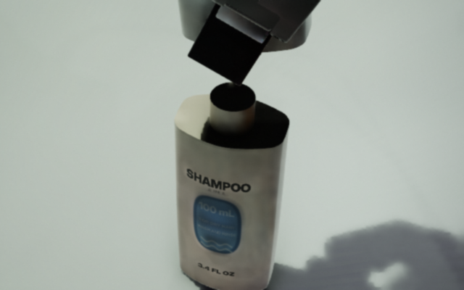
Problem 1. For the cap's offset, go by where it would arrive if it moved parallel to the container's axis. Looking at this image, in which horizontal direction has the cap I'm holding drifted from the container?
To the right.

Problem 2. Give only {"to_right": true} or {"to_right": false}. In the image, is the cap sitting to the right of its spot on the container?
{"to_right": true}

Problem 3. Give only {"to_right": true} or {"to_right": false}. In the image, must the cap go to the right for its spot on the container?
{"to_right": false}

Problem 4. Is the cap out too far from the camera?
No

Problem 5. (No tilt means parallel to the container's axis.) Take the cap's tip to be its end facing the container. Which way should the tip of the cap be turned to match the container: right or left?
Left
